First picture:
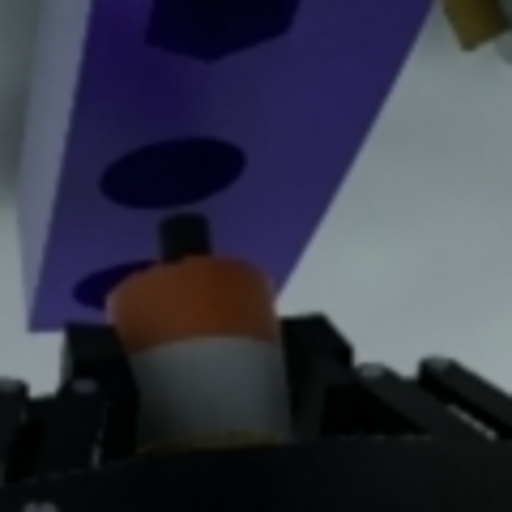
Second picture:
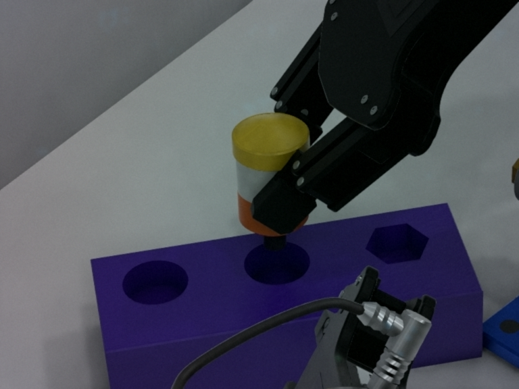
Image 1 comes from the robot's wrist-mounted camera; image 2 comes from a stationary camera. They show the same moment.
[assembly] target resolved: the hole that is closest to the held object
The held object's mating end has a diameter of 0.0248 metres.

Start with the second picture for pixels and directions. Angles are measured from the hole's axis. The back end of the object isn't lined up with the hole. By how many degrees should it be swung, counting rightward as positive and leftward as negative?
-1.5°

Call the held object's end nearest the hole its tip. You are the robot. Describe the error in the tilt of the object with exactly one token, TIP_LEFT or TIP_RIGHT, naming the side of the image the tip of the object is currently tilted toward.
TIP_LEFT

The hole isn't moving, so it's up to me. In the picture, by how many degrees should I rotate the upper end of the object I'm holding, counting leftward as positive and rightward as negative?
1.5°

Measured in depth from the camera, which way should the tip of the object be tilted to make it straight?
Away from the camera
